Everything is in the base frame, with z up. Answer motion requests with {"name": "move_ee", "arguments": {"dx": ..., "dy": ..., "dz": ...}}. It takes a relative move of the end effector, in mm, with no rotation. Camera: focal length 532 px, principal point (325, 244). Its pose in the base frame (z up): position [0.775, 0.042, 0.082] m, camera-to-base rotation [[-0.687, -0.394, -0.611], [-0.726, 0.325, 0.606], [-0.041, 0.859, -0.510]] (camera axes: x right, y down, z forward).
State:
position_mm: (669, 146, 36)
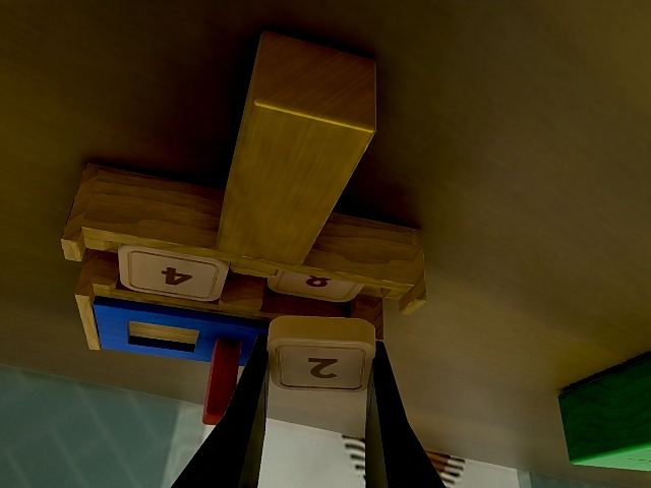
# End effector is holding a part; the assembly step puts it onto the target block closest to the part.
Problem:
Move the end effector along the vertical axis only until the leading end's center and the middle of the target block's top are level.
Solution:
{"name": "move_ee", "arguments": {"dx": 0, "dy": 0, "dz": -20}}

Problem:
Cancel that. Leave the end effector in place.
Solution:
{"name": "move_ee", "arguments": {"dx": 0, "dy": 0, "dz": 0}}
